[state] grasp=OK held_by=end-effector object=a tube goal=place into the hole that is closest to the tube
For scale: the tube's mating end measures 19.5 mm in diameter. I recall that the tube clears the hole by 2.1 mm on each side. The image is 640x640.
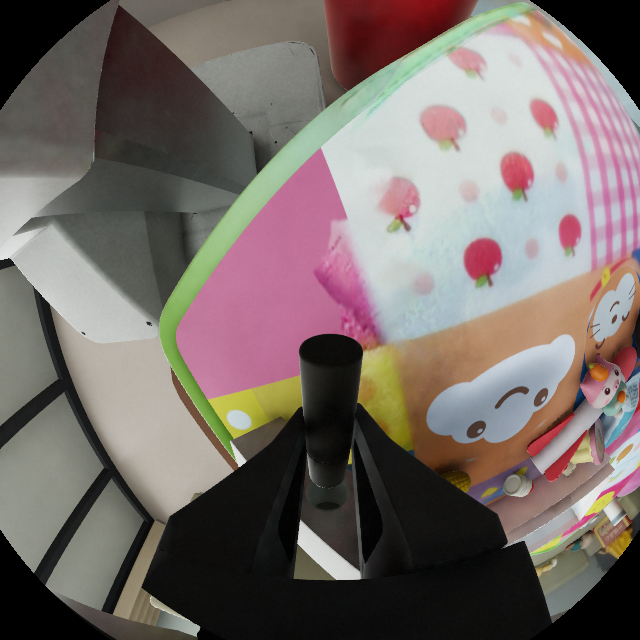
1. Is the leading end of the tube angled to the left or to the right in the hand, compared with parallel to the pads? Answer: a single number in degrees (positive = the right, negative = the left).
0

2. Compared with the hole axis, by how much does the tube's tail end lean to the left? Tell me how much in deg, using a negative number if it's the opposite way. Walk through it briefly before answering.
Leading end at x=327, y=473
50 mm back along its center line: x=329, y=404
If it were straight, that would be at x=326, y=396
The difference has a component of 2.9 px to the right
At about 2.65 px/mm, that's 2.9 / 2.65 = 1.1 mm
Its tail end leans asin(1.1 / 50) = 1° that way, so its leading end points to the left
Answer: -1

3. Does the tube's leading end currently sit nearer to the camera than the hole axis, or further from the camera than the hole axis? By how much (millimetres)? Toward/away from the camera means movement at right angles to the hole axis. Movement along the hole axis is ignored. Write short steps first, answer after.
Leading end at x=327, y=473, hole at x=327, y=492
Gap along the axis ≈ 17.2 mm
Pushed straight in, it lands at x=327, y=491
Its miss has a component of 0.5 px further from the camera
Scale that way ≈ 1.45 px/mm
Offset = 0.5 / 1.45 = 0.3 mm
Answer: 0.3 mm further

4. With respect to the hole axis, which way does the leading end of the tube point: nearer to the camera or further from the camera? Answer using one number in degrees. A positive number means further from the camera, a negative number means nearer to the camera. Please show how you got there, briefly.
If it were straight, the tube would be seen about 37° from end-on
It's seen about 31° from end-on
Its tail end leans 37 - 31 = 6° nearer to the camera, so its leading end points further from the camera
Answer: 6

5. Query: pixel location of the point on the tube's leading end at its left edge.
x=309, y=473

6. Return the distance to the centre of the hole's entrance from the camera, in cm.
15.3 cm

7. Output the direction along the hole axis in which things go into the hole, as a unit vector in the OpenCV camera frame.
[0.03, 0.94, 0.34]

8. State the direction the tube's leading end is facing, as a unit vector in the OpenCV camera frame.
[0.00, 0.90, 0.43]

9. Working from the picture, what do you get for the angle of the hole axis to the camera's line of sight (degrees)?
33

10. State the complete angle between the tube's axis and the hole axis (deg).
6
